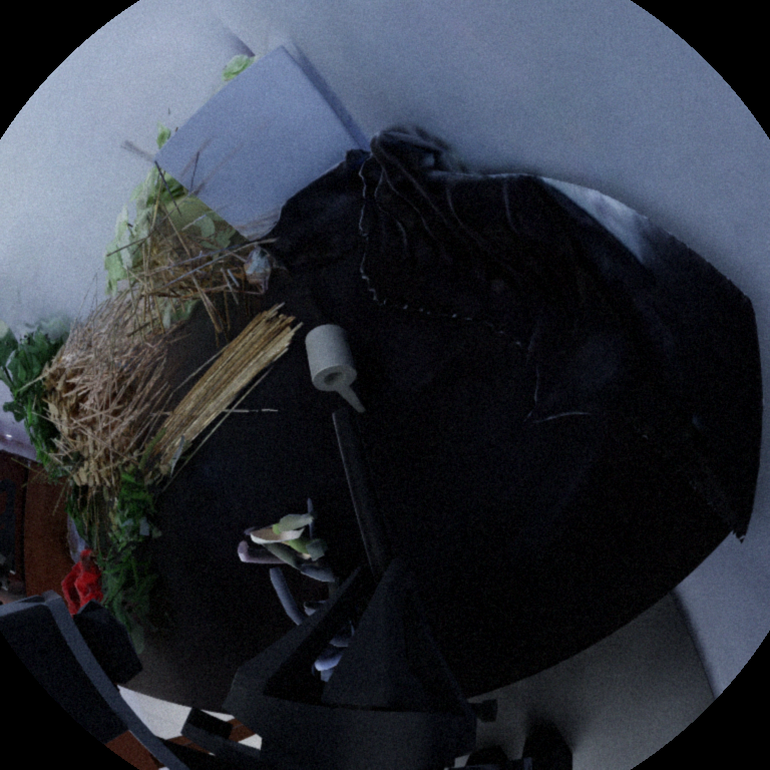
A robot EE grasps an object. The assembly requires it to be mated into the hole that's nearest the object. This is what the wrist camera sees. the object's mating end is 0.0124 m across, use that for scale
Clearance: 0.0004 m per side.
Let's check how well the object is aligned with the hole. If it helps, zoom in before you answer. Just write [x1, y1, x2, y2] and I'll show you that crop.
[260, 340, 410, 490]
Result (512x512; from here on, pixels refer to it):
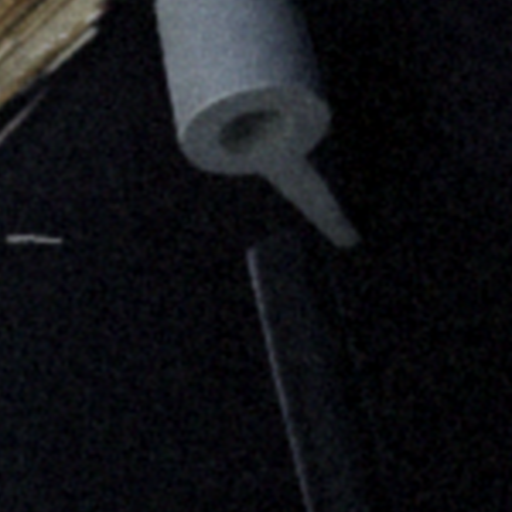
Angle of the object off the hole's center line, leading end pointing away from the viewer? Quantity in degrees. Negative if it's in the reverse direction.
0
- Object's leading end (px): (285,247)
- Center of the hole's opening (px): (256,132)
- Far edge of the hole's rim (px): (261,153)
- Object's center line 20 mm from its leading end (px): (313,362)
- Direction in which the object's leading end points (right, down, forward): [-0.27, -0.82, 0.50]
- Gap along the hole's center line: 21 mm
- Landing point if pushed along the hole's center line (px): (259,138)
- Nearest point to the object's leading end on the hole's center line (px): (282,242)
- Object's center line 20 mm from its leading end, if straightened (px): (315,362)
